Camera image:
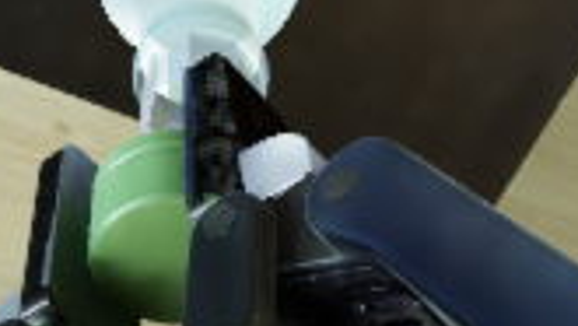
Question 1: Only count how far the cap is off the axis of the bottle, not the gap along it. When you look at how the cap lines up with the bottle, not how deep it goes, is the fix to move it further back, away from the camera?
No

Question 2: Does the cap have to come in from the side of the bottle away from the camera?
Yes

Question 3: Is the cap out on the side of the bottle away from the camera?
Yes

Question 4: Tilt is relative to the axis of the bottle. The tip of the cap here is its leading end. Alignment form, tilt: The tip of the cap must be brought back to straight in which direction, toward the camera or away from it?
The tip must be brought back 5.9° away from the camera.

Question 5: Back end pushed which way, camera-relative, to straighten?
Toward the camera.

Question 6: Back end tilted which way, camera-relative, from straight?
Away from the camera.

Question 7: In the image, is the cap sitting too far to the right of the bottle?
No
